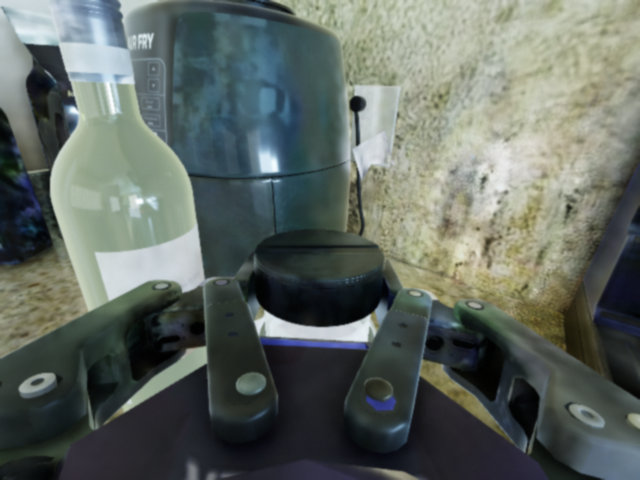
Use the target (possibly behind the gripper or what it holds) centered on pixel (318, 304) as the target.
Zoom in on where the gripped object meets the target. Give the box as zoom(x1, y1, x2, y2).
zoom(210, 200, 420, 410)
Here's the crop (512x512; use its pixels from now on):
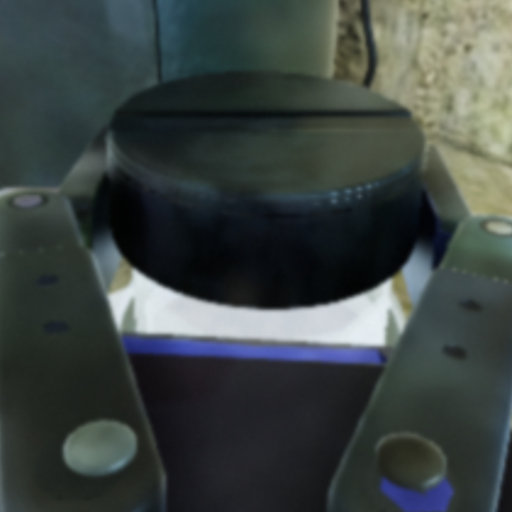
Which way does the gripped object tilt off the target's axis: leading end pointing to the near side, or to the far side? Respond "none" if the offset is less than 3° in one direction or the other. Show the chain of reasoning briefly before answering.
If it were straight, the gripped object would be seen about 55° from end-on
It's seen about 60° from end-on
Its upper end leans 60 - 55 = 5° to the far side, so its leading end points to the near side
=> near side
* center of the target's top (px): [264, 255]
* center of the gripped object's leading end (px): [263, 218]
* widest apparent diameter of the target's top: 262 px
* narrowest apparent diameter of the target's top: 163 px
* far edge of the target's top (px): [267, 185]
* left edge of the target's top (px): [133, 248]
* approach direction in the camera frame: [-0.04, 0.90, 0.43]
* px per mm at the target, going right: 5.3
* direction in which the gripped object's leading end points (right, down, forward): [-0.04, 0.93, 0.35]
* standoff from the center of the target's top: 8.2 mm
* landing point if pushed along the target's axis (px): [262, 254]
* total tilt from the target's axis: 5°
